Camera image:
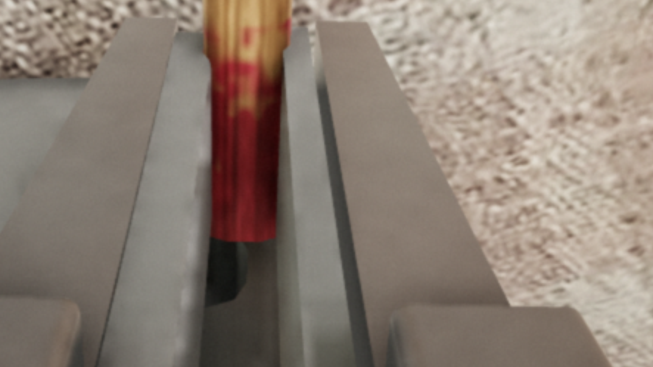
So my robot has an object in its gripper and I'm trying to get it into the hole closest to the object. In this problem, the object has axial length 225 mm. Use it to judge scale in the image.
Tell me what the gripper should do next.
Move the object 5.2 mm left and 2.1 mm away from the camera. Then guide it straight in.
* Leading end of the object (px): (243, 226)
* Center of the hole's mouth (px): (184, 264)
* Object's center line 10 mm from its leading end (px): (245, 125)
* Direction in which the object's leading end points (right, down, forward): [-0.02, 0.84, 0.54]
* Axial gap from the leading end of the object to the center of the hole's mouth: 5.7 mm
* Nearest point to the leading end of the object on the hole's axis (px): (182, 212)
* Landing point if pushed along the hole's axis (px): (242, 278)
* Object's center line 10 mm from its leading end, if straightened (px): (243, 124)
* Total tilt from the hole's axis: 2 degrees
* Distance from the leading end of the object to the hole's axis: 5.6 mm
